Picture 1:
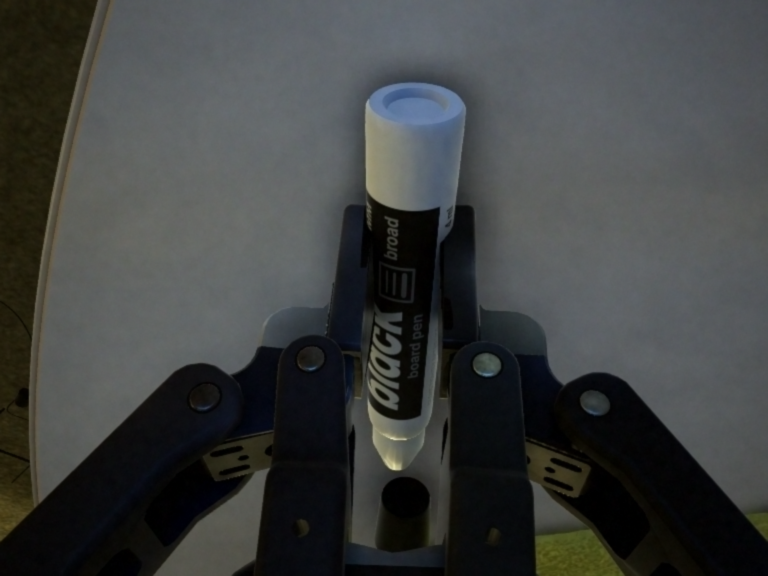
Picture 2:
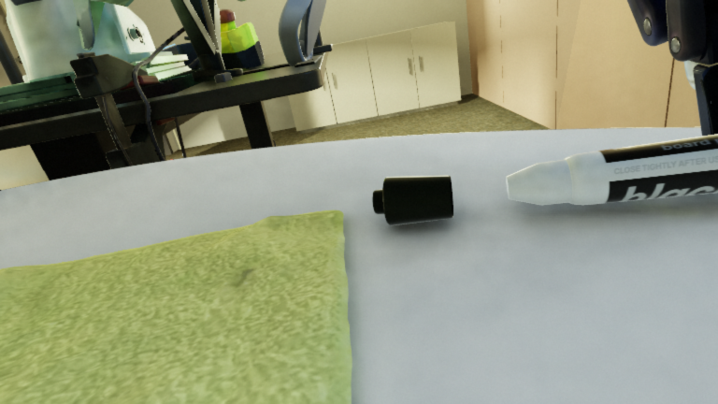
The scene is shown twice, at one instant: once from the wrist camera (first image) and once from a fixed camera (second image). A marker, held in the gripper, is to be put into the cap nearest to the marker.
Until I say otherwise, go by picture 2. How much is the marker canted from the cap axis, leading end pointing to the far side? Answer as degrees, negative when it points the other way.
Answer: 0
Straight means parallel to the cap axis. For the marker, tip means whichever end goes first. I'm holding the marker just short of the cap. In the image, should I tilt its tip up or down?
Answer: Up
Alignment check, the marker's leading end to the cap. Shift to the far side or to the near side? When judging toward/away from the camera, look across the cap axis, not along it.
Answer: Near side
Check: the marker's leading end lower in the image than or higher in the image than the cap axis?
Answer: Higher
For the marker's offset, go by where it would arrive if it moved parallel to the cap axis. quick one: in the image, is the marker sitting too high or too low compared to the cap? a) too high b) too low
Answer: a
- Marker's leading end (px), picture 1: [397, 458]
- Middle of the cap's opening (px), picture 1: [405, 497]
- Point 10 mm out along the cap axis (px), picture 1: [407, 477]
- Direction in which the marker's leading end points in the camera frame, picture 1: [-0.02, 0.76, 0.65]
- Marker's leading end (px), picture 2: [507, 187]
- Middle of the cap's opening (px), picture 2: [450, 196]
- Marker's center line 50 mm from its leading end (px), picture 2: [678, 168]
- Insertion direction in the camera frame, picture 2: [-0.96, 0.07, 0.28]
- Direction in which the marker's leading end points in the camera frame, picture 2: [-0.95, 0.11, 0.29]
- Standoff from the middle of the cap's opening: 19 mm
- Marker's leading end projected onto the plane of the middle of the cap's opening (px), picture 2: [451, 192]
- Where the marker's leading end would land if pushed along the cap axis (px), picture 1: [394, 497]
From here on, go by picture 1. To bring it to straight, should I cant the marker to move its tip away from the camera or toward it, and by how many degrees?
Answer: Tip toward the camera, 2°
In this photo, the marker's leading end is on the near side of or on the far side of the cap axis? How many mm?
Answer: Near side, 1 mm
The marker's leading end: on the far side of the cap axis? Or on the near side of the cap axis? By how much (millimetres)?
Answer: Near side, 1 mm
